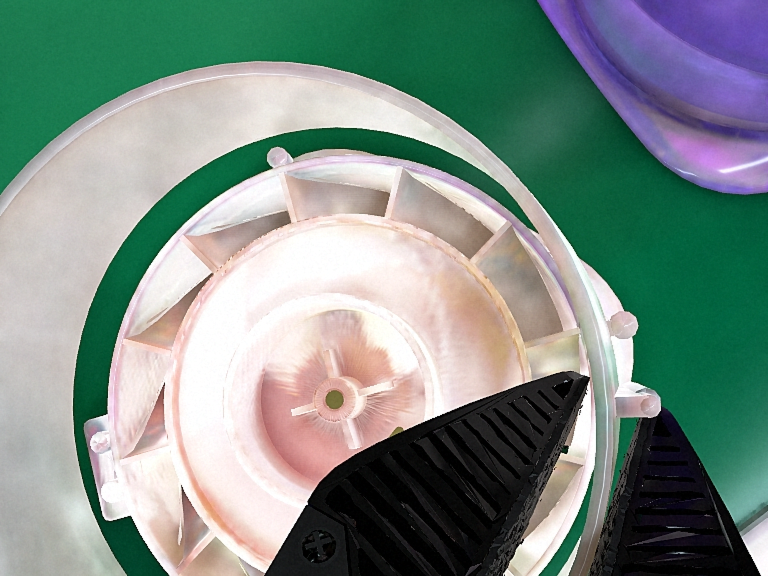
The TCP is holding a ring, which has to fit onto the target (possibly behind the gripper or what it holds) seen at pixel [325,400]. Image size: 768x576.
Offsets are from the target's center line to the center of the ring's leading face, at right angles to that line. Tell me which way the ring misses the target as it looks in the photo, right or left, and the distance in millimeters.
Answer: Right, 1 millimeter
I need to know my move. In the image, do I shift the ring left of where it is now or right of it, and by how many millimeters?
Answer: Left of it, 1 mm
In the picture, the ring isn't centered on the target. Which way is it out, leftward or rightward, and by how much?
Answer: Rightward, 1 mm
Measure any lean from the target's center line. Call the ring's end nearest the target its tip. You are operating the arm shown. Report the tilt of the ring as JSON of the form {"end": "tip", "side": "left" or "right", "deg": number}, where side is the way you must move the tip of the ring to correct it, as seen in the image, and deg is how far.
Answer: {"end": "tip", "side": "left", "deg": 4}
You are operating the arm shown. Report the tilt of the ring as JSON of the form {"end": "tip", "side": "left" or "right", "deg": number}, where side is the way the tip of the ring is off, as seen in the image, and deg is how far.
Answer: {"end": "tip", "side": "right", "deg": 4}
